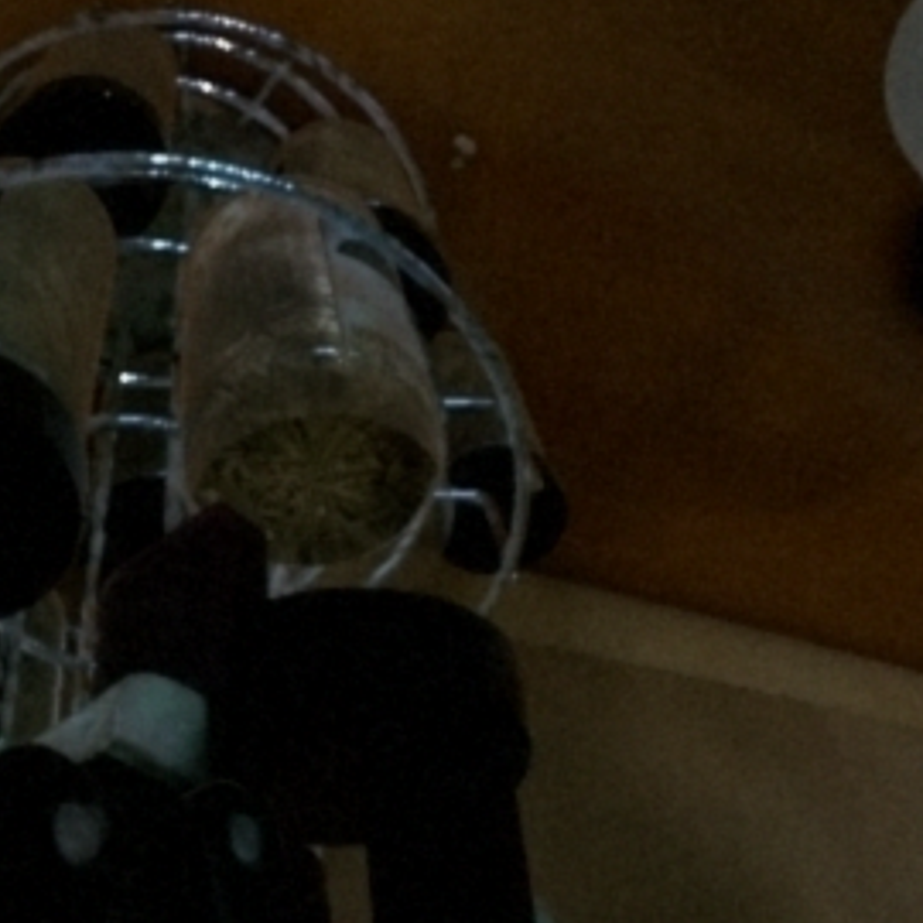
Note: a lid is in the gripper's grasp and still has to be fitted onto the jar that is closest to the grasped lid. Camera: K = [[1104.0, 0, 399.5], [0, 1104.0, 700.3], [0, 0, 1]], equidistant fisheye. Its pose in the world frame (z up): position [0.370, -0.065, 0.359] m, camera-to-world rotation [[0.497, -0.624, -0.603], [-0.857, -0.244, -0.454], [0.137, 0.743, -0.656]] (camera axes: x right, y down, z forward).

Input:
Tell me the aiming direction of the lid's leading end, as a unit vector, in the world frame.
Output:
[0.21, 0.04, -0.98]
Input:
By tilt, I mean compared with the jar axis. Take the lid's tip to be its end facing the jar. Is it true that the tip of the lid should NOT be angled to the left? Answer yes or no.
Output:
no
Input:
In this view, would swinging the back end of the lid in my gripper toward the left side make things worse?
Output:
Yes
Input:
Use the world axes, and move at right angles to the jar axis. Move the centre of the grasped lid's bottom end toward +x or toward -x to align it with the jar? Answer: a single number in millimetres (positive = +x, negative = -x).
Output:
-0.2
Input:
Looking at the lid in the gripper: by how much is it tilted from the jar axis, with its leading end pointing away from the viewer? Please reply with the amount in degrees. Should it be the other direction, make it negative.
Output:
-11
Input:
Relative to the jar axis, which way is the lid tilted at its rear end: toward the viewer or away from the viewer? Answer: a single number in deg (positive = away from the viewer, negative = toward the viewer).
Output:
11
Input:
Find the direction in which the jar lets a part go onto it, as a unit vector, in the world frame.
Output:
[0.00, 0.00, -1.00]
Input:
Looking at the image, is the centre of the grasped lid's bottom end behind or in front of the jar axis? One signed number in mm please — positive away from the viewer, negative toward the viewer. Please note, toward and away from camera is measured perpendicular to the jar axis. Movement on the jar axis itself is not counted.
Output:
-0.1
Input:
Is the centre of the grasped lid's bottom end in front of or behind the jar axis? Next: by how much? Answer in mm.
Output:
In front, 0.1 mm
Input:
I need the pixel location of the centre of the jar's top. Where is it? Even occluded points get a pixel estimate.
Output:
[314, 478]
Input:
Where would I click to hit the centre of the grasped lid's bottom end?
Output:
[345, 690]
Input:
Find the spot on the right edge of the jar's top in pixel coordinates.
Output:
[433, 462]
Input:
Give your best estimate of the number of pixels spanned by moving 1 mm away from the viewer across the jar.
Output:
5.1
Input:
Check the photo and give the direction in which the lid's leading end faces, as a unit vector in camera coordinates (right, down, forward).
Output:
[-0.07, -0.87, 0.49]
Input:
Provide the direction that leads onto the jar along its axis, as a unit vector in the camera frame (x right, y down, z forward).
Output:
[-0.14, -0.74, 0.66]
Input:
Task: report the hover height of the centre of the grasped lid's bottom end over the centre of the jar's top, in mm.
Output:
44.8 mm
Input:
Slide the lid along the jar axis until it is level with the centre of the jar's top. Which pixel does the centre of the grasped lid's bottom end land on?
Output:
[315, 477]
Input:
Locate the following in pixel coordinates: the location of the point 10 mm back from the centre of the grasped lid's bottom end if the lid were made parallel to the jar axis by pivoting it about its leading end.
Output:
[353, 751]
